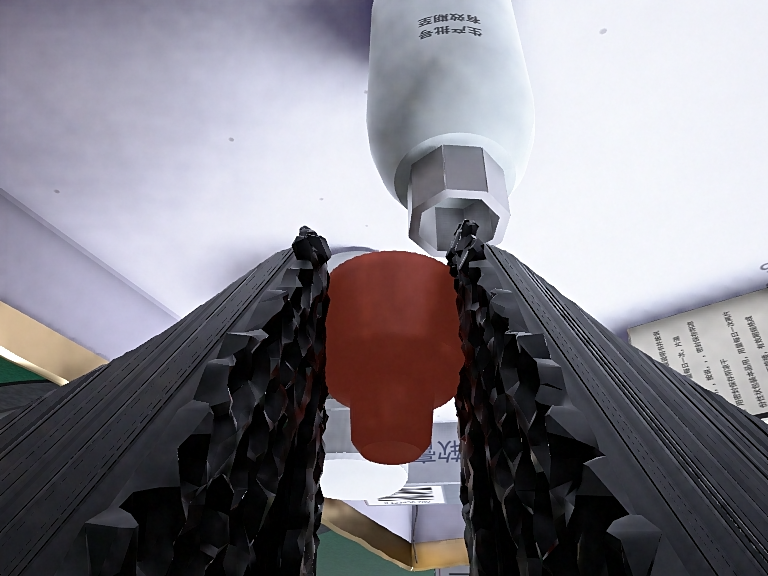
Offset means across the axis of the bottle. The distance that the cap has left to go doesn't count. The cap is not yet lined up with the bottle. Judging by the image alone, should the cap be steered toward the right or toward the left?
Toward the right

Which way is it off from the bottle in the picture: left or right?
Left

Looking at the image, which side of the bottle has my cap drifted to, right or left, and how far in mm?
Left, 8.9 mm

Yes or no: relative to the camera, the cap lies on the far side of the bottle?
Yes

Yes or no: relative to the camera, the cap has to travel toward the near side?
Yes
